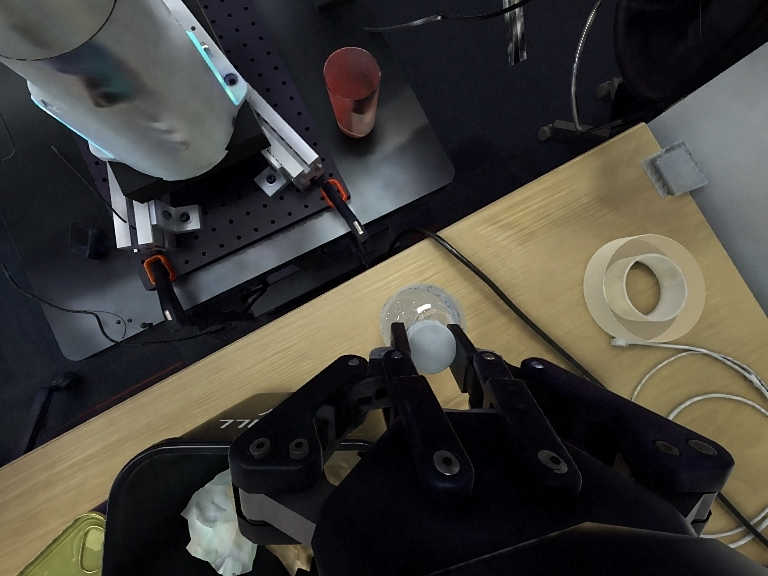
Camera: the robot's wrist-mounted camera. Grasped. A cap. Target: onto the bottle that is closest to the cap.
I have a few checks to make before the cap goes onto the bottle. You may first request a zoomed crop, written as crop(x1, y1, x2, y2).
crop(370, 290, 480, 400)
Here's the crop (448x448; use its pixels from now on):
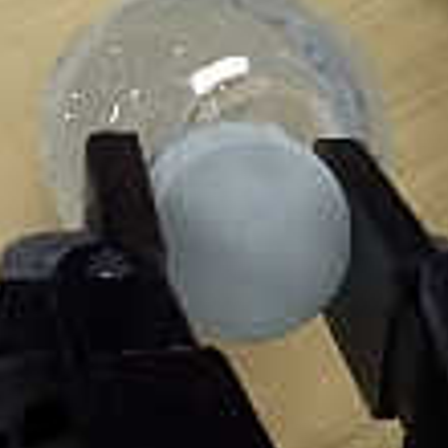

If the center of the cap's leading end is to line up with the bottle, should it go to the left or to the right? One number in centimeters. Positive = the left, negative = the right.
-0.75

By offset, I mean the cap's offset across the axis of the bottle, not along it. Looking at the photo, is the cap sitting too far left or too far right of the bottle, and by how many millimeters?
Too far left, 7.5 mm

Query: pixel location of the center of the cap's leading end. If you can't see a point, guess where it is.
[231, 220]

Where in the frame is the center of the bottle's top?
[271, 158]

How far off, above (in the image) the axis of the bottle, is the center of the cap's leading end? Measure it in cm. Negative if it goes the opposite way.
-0.78

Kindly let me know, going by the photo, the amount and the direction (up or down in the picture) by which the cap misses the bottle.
Down, 7.8 mm

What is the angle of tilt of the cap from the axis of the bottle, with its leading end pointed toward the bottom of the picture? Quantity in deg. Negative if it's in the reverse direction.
-4.1

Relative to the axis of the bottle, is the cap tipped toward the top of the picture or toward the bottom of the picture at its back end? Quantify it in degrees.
down, 4.1 deg

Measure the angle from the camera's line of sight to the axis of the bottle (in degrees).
12.9 deg

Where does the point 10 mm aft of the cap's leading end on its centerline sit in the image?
[245, 235]

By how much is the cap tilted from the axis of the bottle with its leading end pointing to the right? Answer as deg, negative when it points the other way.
-0.4

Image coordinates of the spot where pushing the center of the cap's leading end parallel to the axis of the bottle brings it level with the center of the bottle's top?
[220, 213]

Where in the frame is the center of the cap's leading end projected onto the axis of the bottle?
[284, 162]

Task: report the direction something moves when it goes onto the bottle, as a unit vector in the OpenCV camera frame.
[-0.03, 0.08, 1.00]

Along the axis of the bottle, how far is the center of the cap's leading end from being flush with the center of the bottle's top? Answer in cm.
Hard to tell from nearly end-on: about 0.00 to 1.10 cm. A side view would help.
